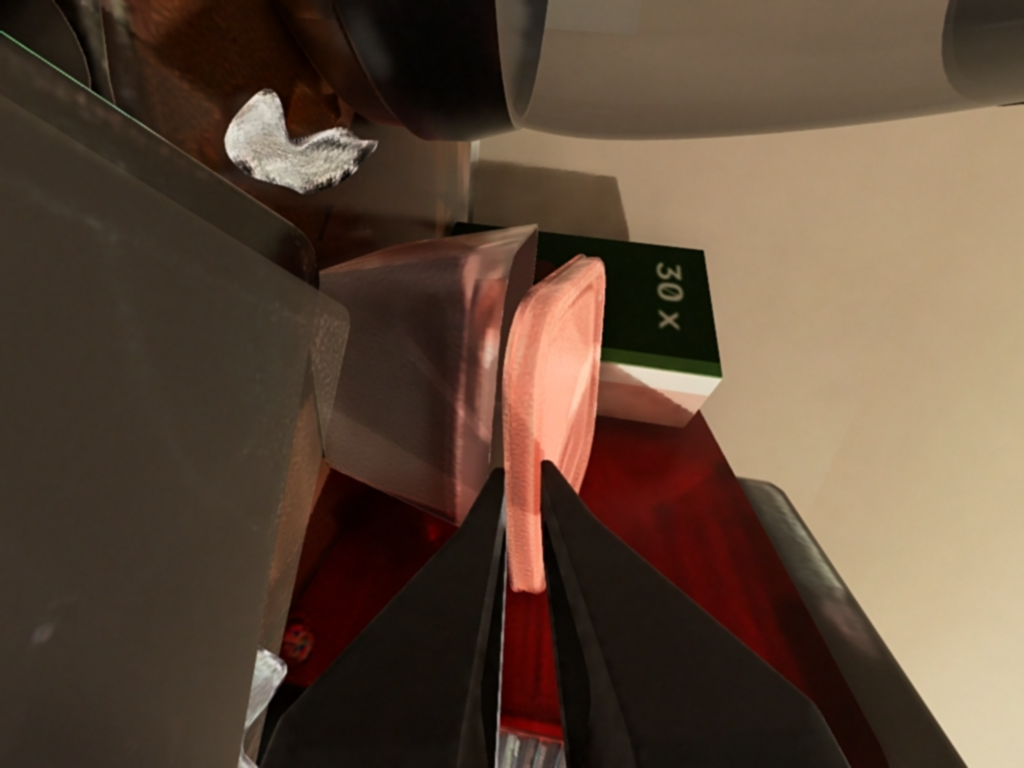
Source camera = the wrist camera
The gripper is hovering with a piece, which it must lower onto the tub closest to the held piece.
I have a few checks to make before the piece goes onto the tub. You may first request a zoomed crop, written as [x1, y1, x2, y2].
[190, 100, 800, 710]
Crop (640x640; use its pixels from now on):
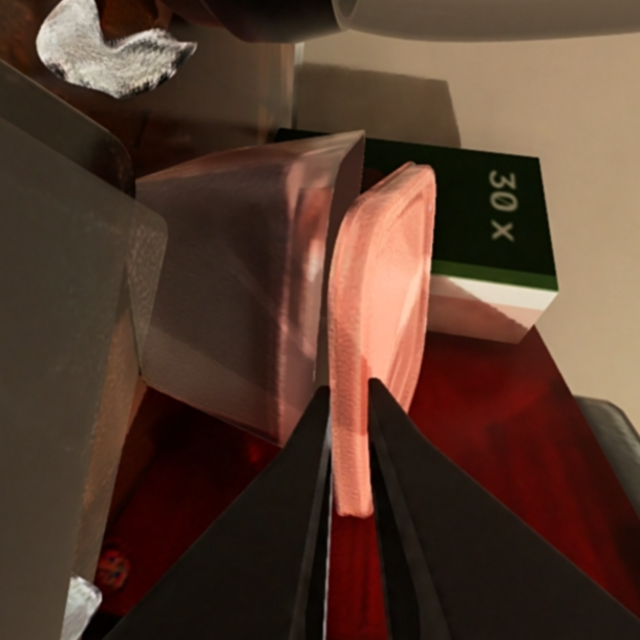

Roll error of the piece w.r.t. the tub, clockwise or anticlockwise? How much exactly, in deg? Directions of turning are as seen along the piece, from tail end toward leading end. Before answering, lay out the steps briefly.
Across its leading end, its midline runs from [380, 431] to [387, 176]
Matched to the tub, that would run from [380, 431] to [387, 176]
So it's rolled about 0°
Final answer: 0°

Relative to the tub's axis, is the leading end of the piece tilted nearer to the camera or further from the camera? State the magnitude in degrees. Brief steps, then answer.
If it were straight, the piece would be seen about 92° from end-on
It's seen about 78° from end-on
Its tail end leans 92 - 78 = 14° nearer to the camera, so its leading end points further from the camera
Final answer: further, 14°

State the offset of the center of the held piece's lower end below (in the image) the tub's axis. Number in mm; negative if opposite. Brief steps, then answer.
Leading end at [383, 322], tub at [340, 280]
Gap along the axis ≈ 17.6 mm
Pushed straight on, it lands at [336, 315]
Its miss has a component of 35.2 px toward the bottom of the picture
Scale that way ≈ 2.71 px/mm
Offset = 35.2 / 2.71 = 13.0 mm
Final answer: 13.0
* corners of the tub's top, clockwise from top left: [367, 124], [344, 326], [304, 489], [331, 163]
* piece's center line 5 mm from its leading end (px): [396, 324]
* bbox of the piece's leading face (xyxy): [323, 154, 418, 547]
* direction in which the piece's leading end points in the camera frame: [-0.94, -0.13, 0.32]
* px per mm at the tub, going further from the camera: 0.2
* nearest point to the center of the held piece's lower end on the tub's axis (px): [388, 287]
